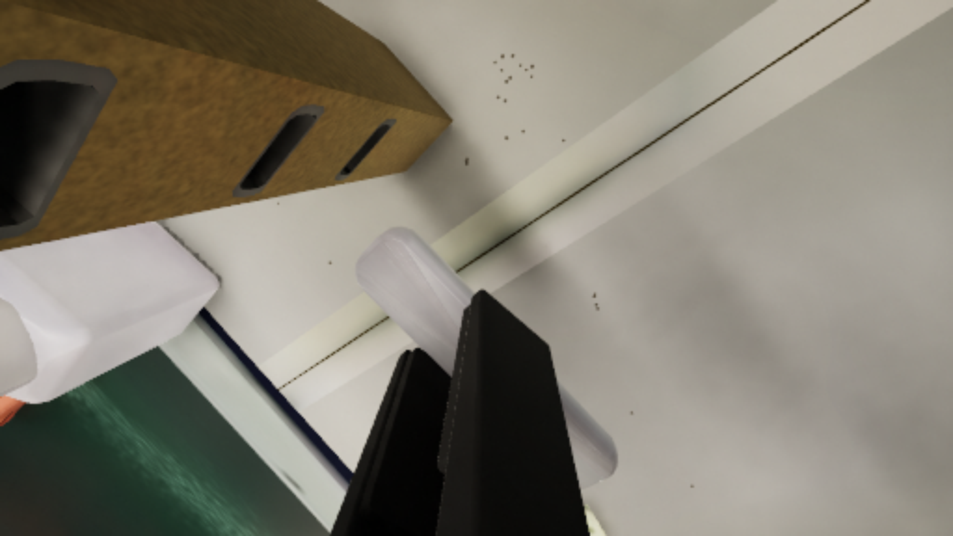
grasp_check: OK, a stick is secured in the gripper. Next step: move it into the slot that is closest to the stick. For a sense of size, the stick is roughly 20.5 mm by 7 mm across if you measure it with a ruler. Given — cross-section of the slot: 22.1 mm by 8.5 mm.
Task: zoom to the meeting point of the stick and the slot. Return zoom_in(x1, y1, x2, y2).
zoom_in(180, 10, 540, 370)
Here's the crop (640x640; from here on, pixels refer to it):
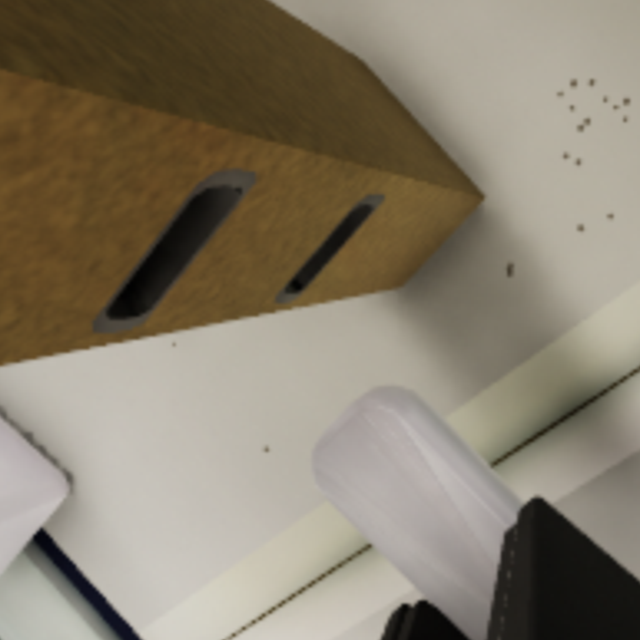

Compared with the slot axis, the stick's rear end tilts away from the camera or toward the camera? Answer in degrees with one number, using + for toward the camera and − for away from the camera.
-1

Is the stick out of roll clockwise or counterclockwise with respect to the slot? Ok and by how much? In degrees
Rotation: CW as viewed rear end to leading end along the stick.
counterclockwise, 5°

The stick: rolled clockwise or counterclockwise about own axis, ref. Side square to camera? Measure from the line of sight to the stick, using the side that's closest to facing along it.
counterclockwise

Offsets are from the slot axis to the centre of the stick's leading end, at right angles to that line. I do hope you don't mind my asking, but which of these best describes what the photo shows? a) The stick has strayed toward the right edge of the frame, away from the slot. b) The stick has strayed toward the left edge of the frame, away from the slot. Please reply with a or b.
a

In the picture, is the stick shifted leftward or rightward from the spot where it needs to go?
It's shifted rightward.

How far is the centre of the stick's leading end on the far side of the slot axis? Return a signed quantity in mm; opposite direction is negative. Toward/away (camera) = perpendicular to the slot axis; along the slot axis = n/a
12

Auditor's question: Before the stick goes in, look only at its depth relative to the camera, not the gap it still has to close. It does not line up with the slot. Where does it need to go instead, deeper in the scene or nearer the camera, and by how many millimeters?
Nearer the camera, 12 mm
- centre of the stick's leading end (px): (339, 414)
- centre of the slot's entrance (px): (172, 255)
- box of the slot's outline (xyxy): [106, 185, 240, 319]
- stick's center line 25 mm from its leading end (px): (463, 542)
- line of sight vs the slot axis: 67°
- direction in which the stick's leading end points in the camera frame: [-0.68, -0.72, -0.12]
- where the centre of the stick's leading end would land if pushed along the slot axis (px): (205, 277)
